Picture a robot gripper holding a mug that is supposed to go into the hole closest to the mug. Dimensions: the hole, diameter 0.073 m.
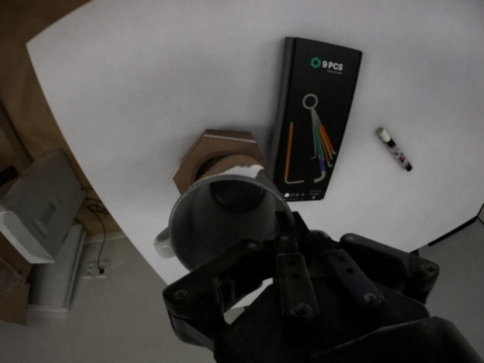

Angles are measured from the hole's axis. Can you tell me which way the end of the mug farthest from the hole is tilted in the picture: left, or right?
Left
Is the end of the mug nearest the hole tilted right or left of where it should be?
right
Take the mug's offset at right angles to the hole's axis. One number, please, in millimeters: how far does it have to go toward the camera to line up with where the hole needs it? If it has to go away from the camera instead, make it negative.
-5 mm
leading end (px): [238, 184]
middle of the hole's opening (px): [224, 184]
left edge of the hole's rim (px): [194, 184]
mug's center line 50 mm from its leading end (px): [236, 198]
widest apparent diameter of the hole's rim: 60 px
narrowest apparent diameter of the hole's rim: 57 px
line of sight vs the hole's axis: 16 deg
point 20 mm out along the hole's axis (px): [223, 189]
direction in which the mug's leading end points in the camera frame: [0.02, -0.26, 0.96]
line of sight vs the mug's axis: 16 deg
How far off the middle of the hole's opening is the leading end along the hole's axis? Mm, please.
Unclear from this far: probably 0 to 20 mm. A closer look would help.
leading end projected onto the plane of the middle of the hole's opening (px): [238, 181]
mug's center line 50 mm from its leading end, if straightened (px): [239, 199]
